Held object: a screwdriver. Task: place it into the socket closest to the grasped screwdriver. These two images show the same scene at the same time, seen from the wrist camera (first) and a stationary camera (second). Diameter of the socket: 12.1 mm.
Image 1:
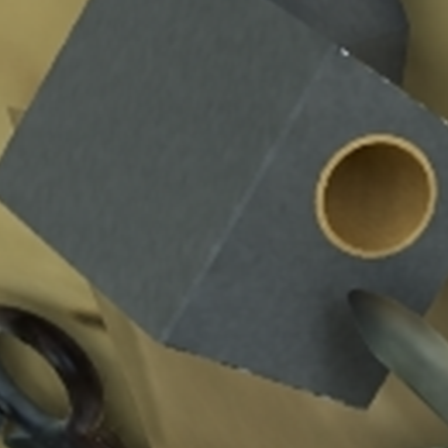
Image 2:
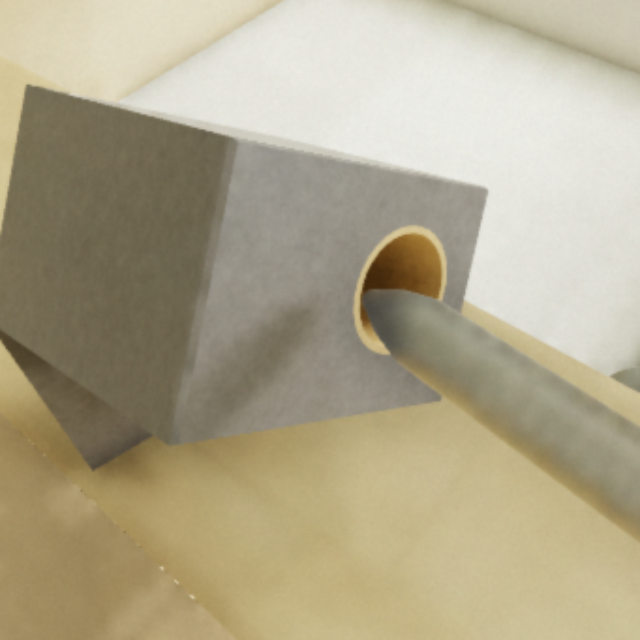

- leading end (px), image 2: [369, 297]
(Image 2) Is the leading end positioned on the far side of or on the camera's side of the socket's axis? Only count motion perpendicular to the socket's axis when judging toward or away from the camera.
camera's side
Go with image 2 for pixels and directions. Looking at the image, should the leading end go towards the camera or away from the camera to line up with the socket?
away
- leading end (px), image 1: [353, 293]
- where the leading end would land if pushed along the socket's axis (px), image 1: [327, 273]
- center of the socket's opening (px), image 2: [403, 290]
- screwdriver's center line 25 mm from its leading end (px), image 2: [578, 438]
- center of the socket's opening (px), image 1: [378, 198]
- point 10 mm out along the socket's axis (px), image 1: [436, 240]
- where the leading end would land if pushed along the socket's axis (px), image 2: [333, 283]
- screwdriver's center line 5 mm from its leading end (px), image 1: [383, 322]
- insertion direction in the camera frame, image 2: [-0.79, -0.23, 0.57]
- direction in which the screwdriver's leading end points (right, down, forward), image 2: [-0.68, -0.35, 0.65]
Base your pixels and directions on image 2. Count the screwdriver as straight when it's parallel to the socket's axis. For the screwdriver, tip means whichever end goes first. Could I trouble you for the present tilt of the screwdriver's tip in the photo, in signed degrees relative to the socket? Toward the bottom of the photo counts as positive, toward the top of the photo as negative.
-9°
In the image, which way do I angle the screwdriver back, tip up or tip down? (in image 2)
Tip down
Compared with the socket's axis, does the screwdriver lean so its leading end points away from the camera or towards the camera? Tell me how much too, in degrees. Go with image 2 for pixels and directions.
away, 5°
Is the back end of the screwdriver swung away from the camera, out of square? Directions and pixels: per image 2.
No
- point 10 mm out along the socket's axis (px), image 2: [478, 318]
